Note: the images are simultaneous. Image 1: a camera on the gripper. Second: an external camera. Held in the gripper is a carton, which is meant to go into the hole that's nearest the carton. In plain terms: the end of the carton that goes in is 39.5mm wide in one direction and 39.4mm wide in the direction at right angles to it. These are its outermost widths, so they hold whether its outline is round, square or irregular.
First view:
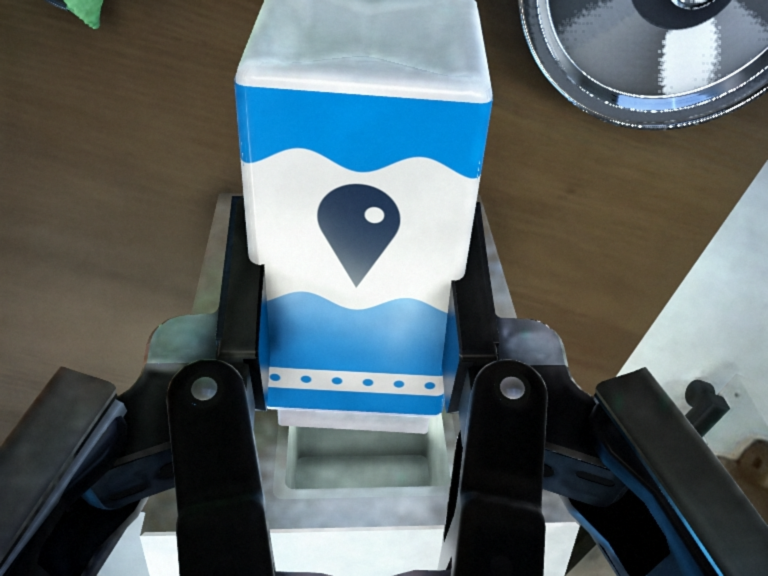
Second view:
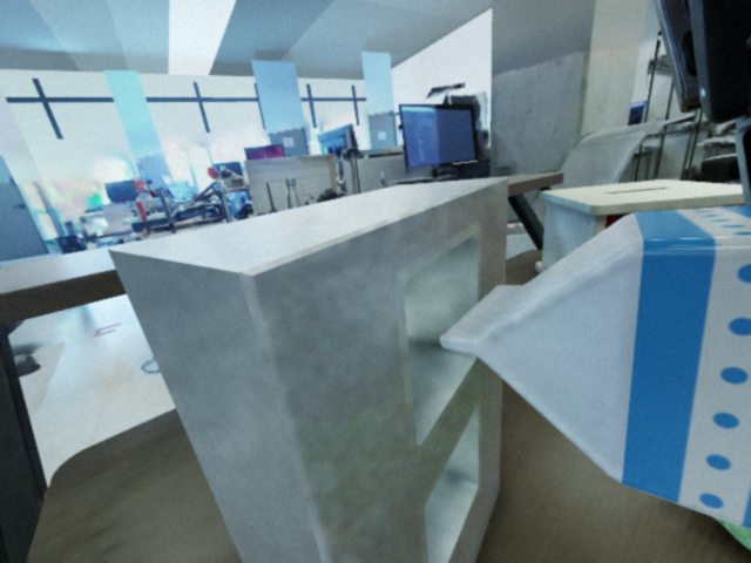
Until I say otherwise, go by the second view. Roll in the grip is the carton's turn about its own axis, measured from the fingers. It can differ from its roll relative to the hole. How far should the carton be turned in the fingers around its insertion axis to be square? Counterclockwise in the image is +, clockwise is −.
5°
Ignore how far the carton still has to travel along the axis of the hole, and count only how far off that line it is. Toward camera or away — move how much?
0.9 mm toward the camera.
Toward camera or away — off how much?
0.9 mm away from the camera.
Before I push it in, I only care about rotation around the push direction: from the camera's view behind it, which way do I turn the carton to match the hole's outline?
Counterclockwise
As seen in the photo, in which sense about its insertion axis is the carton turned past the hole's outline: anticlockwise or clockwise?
clockwise
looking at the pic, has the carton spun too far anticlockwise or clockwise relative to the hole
clockwise
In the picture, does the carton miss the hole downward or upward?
It misses upward in the picture.
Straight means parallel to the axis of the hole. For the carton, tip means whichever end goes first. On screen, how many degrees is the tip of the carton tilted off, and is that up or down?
3°, down
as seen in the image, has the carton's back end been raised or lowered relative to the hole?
it's been raised.
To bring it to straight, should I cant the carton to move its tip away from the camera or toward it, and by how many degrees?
Tip toward the camera, 3°
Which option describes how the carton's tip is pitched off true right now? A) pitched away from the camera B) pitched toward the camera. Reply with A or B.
A
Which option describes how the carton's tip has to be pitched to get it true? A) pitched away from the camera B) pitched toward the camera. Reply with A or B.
B
